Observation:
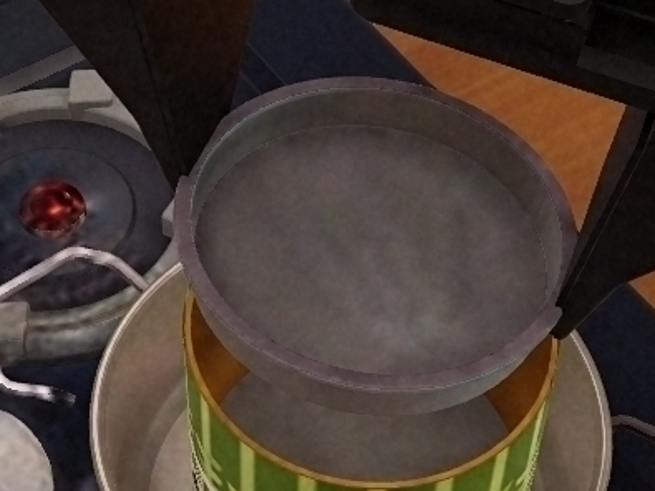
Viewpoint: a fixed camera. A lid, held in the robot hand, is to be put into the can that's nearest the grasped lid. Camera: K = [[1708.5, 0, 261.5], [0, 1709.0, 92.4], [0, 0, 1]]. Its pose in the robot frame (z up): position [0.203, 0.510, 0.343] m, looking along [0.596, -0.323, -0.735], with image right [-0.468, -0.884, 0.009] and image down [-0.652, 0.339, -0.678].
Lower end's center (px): (369, 263)
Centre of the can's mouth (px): (370, 322)
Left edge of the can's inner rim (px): (191, 303)
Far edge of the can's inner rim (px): (383, 183)
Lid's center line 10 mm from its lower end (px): (377, 223)
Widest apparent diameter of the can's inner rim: 361 px
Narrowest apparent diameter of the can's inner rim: 295 px
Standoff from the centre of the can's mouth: 16 mm
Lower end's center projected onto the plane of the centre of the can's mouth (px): (363, 320)

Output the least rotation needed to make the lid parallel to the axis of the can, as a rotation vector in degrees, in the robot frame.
[-5, 0, 0]

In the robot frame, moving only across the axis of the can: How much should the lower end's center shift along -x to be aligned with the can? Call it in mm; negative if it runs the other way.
1

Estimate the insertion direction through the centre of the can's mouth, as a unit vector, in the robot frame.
[0.00, 0.00, -1.00]

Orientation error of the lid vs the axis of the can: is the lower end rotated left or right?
Left

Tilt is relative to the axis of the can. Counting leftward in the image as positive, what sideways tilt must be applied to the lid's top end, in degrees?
3.8°

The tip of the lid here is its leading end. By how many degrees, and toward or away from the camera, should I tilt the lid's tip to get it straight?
2.5 degrees, away from the camera.

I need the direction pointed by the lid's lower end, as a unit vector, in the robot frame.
[0.00, 0.08, -1.00]

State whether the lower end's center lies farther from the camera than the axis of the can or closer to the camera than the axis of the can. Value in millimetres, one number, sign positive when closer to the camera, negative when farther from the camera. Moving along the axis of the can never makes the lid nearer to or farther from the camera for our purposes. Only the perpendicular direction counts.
0
